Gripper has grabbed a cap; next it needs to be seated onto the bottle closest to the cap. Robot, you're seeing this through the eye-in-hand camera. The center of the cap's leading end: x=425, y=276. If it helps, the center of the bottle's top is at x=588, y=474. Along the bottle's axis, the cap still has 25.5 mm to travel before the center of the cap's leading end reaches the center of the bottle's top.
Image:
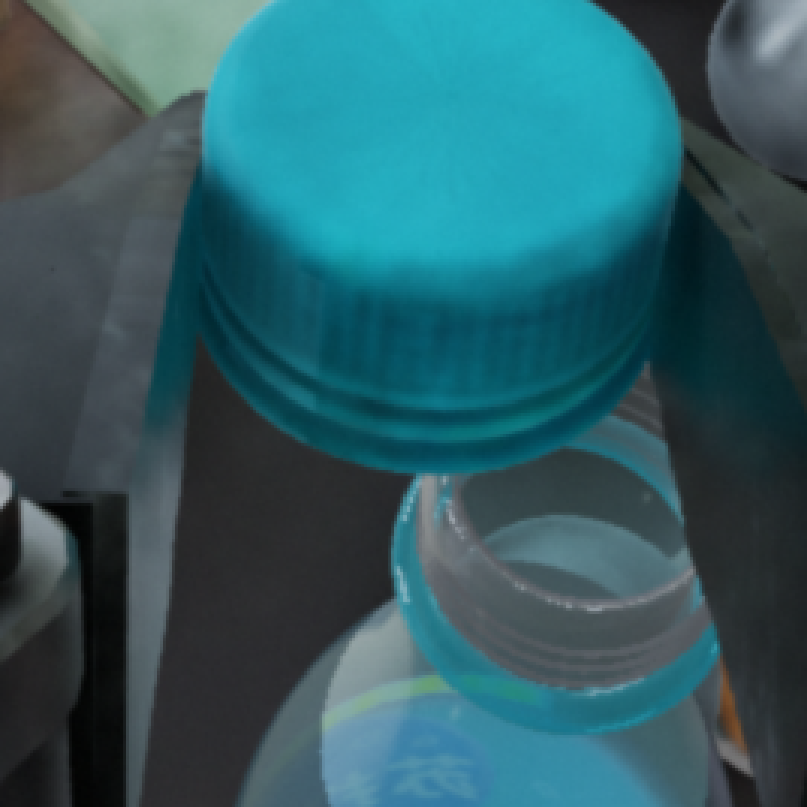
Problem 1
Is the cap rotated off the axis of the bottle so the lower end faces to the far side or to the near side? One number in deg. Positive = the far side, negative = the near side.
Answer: -6

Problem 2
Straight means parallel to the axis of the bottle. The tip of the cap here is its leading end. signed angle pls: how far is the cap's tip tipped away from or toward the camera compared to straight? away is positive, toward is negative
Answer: -6°

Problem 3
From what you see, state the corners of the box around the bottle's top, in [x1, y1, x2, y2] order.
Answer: [437, 343, 740, 622]

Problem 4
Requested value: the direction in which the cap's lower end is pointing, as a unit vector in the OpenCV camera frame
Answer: [-0.06, 0.71, 0.70]

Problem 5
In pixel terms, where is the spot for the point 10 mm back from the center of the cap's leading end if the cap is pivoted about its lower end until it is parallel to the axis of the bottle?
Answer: x=434, y=190

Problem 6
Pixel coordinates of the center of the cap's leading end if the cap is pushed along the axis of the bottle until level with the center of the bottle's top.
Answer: x=405, y=455
